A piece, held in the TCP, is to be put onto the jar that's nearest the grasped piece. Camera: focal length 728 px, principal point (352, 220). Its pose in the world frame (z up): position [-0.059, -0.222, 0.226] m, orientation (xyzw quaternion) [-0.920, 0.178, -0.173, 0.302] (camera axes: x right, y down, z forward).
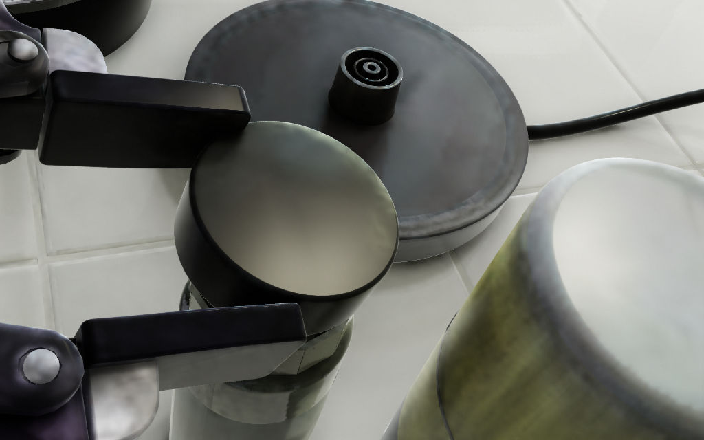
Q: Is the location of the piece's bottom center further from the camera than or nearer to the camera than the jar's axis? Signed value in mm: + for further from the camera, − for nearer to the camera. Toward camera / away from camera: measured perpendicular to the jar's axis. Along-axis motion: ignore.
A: -1.1
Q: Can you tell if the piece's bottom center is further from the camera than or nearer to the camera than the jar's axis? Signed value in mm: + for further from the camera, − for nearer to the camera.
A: -1.1
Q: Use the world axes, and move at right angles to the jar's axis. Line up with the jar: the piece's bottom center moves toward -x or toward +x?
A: +x
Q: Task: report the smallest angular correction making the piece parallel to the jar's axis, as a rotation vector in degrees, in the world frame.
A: [-4, -10, 0]
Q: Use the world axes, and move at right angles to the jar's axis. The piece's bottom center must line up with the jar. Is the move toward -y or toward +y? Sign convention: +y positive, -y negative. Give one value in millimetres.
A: 0.0
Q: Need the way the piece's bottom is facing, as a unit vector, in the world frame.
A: [-0.17, 0.07, -0.98]
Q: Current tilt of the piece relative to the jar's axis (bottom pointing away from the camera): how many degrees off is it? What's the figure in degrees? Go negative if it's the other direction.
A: -2
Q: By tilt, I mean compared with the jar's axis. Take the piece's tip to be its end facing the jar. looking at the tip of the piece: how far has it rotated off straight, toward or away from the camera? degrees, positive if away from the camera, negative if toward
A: -2°
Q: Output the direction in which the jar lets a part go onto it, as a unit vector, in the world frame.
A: [0.00, 0.00, -1.00]
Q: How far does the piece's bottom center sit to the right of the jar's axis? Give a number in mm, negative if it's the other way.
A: -1.5
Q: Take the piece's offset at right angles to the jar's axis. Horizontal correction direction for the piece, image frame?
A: right
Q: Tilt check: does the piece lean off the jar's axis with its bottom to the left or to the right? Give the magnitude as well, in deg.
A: Left, 10 deg
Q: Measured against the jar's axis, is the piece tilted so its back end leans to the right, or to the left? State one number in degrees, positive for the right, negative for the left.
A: 10
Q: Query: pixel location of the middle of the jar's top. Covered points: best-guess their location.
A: (277, 276)
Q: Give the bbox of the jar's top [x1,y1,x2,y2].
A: [190, 209, 360, 350]
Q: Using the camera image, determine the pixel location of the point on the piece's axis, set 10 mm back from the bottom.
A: (293, 215)
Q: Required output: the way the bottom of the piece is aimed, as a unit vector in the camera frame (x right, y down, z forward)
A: [-0.39, 0.59, 0.71]
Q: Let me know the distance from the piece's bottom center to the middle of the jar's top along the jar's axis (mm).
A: 13.0 mm
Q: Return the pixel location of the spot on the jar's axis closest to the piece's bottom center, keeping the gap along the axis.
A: (285, 241)
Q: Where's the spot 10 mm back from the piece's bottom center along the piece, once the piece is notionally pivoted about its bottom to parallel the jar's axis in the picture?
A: (284, 213)
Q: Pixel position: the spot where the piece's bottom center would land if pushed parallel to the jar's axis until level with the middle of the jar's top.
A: (269, 278)
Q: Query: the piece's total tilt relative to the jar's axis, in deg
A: 11 deg
